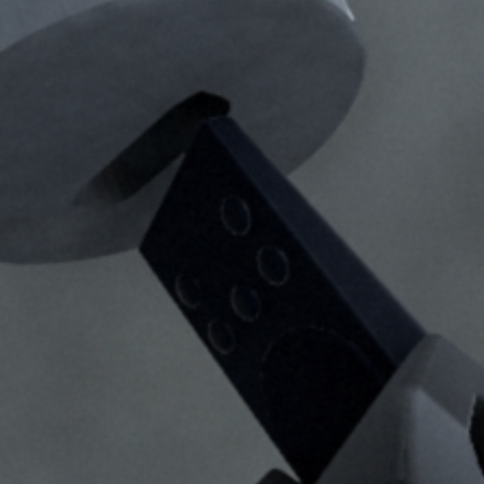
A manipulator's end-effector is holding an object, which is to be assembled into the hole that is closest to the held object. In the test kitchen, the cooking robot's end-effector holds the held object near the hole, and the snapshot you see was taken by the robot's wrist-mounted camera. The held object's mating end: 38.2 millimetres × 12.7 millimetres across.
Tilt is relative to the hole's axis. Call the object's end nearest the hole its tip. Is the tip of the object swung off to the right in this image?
No.

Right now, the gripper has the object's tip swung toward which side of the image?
Left

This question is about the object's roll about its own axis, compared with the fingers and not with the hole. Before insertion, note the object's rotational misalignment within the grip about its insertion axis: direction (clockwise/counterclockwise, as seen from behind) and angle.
Counterclockwise, 19°

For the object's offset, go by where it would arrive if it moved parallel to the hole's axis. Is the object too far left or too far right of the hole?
right

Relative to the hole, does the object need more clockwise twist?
Yes.
